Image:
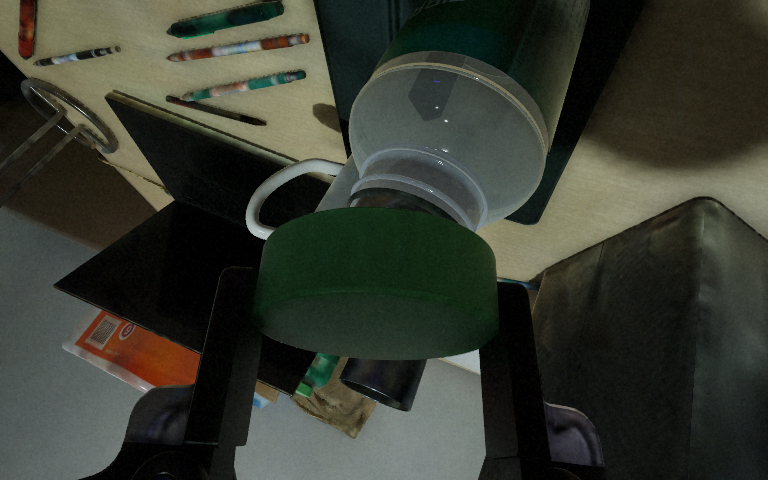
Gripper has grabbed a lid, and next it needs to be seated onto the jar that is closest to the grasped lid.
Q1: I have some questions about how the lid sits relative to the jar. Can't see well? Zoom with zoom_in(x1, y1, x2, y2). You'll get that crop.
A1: zoom_in(298, 0, 768, 470)
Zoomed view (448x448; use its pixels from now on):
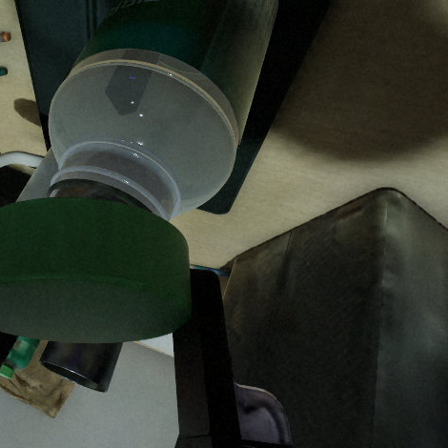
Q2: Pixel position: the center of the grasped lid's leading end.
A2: (77, 254)
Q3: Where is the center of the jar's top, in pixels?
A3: (101, 222)
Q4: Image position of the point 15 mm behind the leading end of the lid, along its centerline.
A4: (74, 306)
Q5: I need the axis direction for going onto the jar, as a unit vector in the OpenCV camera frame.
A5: [0.38, -0.81, 0.44]
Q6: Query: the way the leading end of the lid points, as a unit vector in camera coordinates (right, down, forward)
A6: [0.05, -0.88, 0.47]
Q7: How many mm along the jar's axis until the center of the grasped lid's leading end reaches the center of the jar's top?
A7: 29.9 mm
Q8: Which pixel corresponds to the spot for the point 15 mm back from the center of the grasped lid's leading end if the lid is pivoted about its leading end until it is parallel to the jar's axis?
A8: (55, 302)
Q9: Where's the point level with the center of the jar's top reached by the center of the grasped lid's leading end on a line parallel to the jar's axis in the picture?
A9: (113, 174)
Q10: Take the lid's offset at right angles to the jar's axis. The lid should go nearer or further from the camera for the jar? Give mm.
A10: Further, 32.1 mm.
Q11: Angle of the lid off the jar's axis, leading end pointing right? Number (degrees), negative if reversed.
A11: -19
